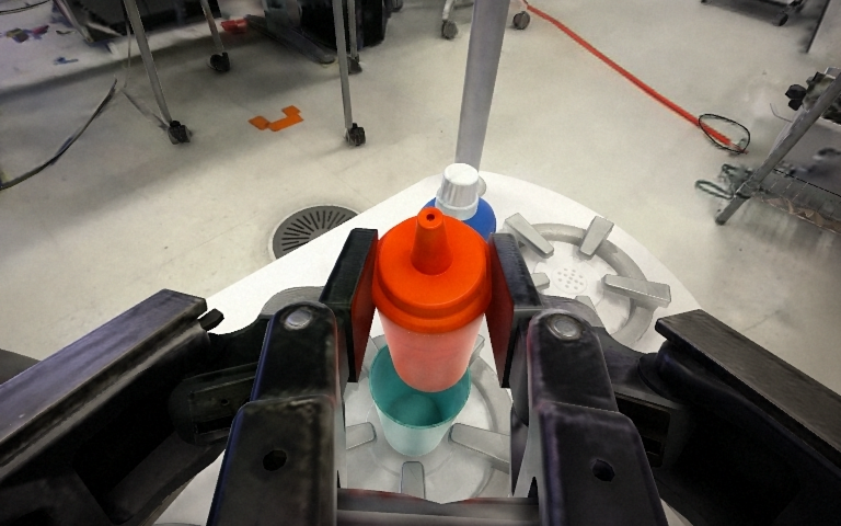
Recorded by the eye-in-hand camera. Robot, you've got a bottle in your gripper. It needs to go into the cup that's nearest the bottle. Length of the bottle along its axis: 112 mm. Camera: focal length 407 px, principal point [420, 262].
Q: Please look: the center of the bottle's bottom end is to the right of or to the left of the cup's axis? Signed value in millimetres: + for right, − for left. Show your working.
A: Lower end at [430, 353], cup at [420, 376]
Gap along the axis ≈ 15.5 mm
Pushed straight in, it lands at [428, 368]
Its miss has a component of 6.8 px right
Scale that way ≈ 2.08 px/mm
Offset = 6.8 / 2.08 = 3.3 mm
=> 3.3

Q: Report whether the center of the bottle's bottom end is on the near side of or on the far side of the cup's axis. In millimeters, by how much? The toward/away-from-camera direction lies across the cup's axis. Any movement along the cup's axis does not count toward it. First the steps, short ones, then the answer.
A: Lower end at [430, 353], cup at [420, 376]
Gap along the axis ≈ 15.5 mm
Pushed straight in, it lands at [428, 368]
Its miss has a component of 9.3 px to the far side
Scale that way ≈ 1.95 px/mm
Offset = 9.3 / 1.95 = 4.8 mm
=> Far side, 4.8 mm

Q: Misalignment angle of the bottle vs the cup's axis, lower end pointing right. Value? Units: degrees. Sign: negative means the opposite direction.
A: 2

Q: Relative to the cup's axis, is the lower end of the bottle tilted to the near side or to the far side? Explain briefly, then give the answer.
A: If it were straight, the bottle would be seen about 28° from end-on
It's seen about 15° from end-on
Its rear end leans 28 - 15 = 13° to the near side, so its lower end points to the far side
=> Far side
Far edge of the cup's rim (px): [426, 334]
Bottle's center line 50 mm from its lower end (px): [431, 315]
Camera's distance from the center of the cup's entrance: 20.1 cm
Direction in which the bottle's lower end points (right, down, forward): [0.02, 0.46, 0.89]
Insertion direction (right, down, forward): [-0.05, 0.64, 0.77]
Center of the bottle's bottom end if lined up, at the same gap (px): [422, 361]
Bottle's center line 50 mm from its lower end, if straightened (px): [440, 287]
